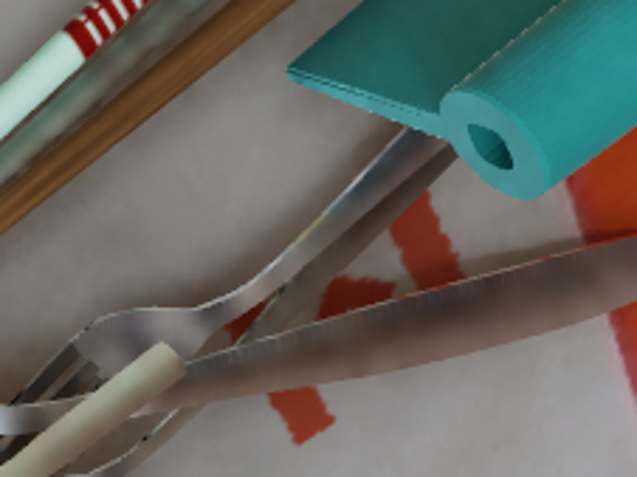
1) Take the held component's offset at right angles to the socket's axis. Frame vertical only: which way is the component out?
Toward the top
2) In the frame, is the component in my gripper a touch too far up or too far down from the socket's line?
up
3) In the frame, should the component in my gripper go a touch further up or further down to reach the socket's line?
down
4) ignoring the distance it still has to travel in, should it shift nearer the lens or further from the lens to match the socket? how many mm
further from the lens, 7 mm
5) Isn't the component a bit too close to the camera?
Yes
